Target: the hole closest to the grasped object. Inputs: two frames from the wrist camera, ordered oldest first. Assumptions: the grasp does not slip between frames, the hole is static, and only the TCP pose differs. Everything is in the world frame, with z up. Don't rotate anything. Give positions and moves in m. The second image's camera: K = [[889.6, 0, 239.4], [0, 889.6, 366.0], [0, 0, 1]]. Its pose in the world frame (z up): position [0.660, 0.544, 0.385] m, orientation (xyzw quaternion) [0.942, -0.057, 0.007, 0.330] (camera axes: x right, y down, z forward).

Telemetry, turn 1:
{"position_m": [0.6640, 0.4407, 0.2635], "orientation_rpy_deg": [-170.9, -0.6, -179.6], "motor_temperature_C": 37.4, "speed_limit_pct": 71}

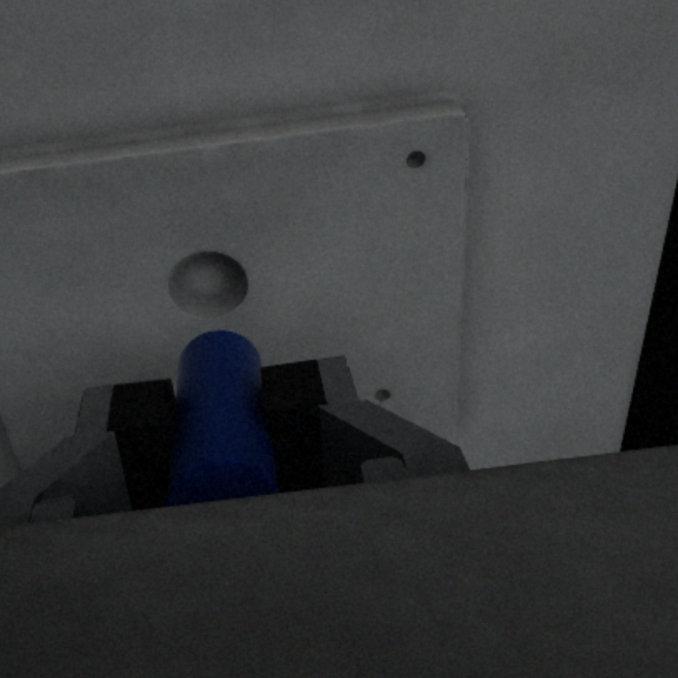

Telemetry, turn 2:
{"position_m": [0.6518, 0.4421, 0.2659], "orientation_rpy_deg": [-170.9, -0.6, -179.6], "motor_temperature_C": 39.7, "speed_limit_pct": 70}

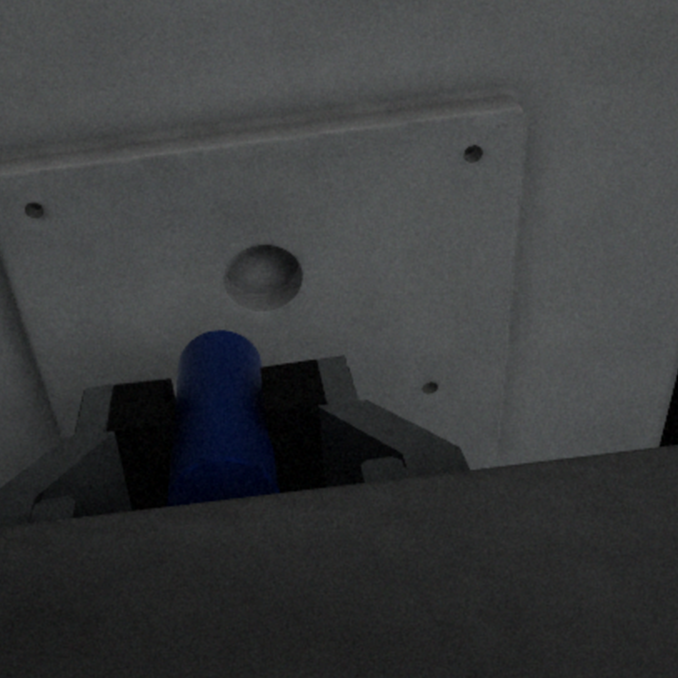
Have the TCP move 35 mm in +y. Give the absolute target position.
[0.6518, 0.4771, 0.2659]

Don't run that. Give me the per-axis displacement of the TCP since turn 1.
[-0.0122, 0.0014, 0.0024]
